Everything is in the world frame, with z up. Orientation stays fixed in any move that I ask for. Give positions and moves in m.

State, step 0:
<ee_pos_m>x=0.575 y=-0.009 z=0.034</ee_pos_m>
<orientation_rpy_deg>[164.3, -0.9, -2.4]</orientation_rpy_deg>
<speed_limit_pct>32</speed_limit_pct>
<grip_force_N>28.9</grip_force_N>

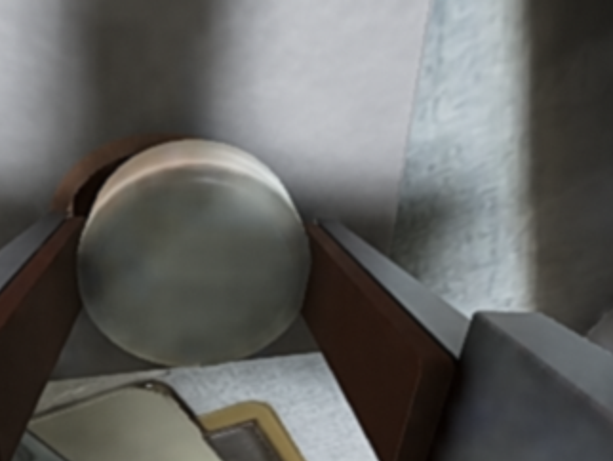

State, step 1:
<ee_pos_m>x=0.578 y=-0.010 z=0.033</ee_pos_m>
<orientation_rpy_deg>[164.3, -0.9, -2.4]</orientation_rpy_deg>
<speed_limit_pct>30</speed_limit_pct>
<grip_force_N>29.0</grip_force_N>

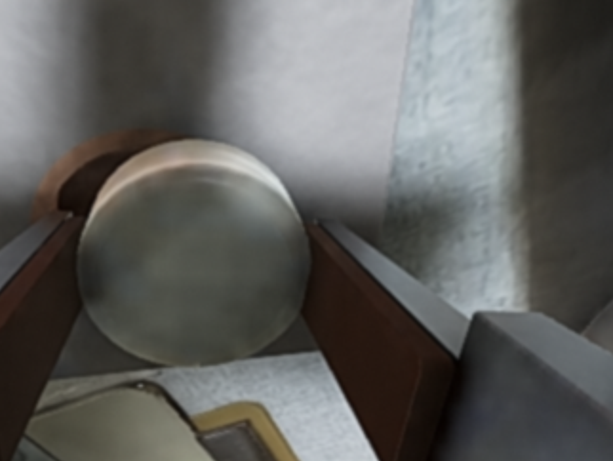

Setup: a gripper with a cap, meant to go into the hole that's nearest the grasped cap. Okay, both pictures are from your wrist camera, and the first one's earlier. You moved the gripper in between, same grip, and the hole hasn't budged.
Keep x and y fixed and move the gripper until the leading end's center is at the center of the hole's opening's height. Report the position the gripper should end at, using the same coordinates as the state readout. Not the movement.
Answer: x=0.578 y=-0.010 z=0.030
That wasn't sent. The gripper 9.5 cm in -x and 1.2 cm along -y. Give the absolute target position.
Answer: x=0.483 y=-0.022 z=0.033
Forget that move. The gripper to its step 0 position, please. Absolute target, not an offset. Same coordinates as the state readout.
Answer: x=0.575 y=-0.009 z=0.034
